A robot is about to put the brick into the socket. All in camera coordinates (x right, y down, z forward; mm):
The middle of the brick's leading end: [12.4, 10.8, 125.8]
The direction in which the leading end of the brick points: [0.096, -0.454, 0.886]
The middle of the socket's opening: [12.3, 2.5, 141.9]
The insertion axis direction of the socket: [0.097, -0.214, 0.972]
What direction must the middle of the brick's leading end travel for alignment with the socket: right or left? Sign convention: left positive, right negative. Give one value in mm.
1.8

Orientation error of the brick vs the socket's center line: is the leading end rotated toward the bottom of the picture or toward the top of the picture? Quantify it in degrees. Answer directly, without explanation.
Up, 15°

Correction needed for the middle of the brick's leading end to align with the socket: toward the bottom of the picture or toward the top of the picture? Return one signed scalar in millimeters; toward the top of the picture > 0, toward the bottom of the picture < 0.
4.6
